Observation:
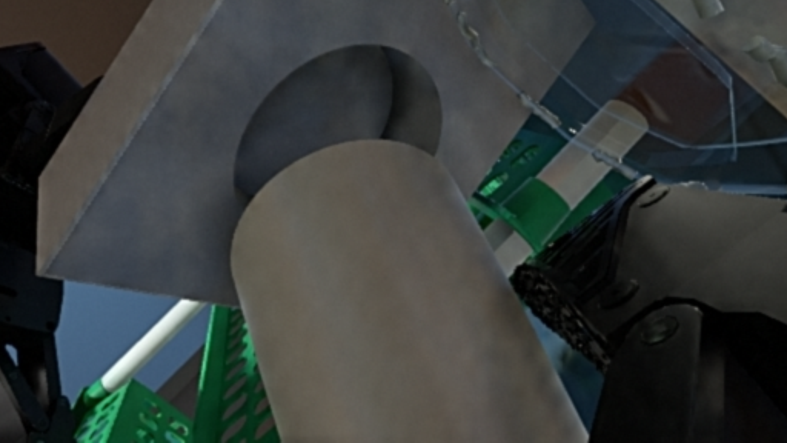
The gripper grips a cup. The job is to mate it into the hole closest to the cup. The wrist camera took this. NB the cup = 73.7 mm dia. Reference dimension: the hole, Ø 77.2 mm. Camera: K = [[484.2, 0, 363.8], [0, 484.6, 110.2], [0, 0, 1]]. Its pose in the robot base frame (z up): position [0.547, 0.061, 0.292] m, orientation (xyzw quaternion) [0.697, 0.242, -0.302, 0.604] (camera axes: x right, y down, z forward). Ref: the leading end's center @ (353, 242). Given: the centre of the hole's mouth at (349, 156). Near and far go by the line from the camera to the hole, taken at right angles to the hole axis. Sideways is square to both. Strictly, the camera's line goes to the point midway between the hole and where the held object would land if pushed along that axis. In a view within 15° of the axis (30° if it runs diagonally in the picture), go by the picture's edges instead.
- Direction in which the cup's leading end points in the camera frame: [-0.30, -0.43, 0.85]
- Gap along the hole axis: 19 mm
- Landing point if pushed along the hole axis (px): (326, 207)

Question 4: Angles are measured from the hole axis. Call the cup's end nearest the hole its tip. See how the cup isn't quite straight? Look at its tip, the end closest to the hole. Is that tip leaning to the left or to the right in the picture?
Right

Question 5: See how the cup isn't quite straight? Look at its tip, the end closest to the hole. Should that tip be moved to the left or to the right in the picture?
Left

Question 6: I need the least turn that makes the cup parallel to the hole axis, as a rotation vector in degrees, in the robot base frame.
[-6, 7, -8]

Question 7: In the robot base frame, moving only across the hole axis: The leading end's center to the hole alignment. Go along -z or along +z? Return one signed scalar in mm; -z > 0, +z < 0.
+18

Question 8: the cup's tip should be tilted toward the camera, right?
yes

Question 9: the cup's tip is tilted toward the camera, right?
no

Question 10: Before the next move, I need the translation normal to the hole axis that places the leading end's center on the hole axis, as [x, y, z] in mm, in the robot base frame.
[-6.5, 7.1, -17.8]

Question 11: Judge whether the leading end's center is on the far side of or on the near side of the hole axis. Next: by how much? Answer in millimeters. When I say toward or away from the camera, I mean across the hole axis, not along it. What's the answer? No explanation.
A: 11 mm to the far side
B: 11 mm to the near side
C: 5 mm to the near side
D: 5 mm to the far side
A

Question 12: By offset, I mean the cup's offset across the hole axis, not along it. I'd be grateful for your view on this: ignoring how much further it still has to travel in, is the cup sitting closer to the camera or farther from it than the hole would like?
farther
